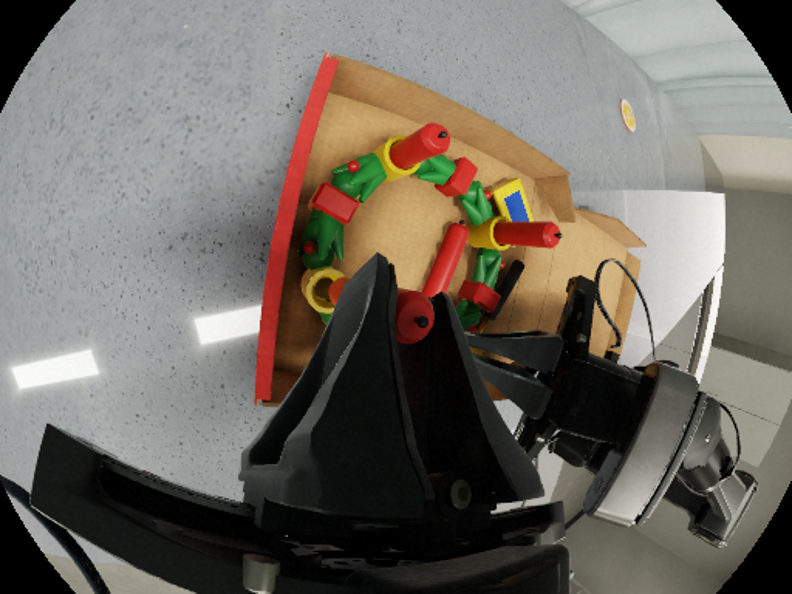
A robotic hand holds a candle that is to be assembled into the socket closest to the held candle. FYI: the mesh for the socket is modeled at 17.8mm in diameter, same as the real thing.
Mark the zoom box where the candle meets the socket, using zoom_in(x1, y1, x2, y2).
zoom_in(250, 220, 410, 380)
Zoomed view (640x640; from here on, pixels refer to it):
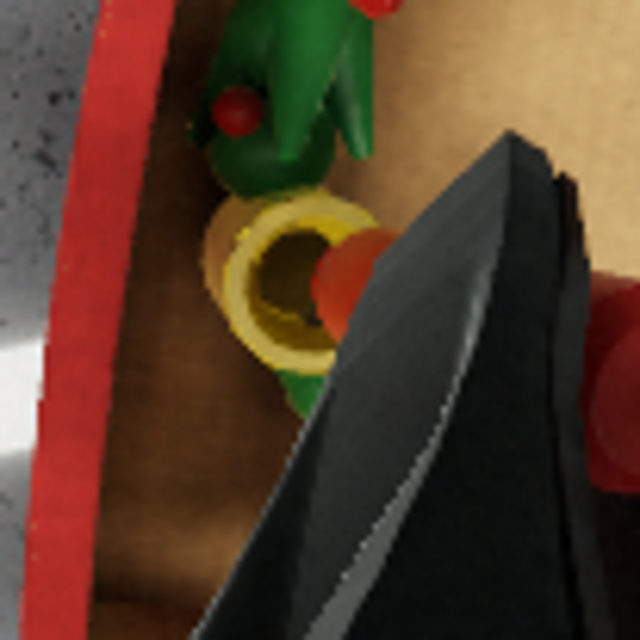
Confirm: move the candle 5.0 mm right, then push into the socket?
No. That move goes the wrong way. Swing the candle's tail end 3 degrees left and 3 degrees down in the image, pivoting on its leading end. Shift the candle 5.0 mm left. Then push it straight in.
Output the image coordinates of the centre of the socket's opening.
(314, 285)
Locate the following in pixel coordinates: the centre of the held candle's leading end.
(354, 282)
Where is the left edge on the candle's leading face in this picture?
(310, 286)
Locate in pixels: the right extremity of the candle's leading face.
(398, 279)
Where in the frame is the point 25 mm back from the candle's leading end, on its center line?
(417, 306)
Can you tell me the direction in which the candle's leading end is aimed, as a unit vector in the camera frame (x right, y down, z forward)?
[-0.45, -0.12, 0.88]
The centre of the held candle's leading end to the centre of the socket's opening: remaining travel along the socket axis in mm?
Hard to tell when looking along the axis: roughly 0 to 8 mm. A look from the side would settle it.
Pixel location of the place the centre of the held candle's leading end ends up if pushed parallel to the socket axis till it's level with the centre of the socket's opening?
(350, 279)
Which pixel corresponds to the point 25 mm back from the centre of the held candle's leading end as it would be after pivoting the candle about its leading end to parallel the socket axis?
(405, 319)
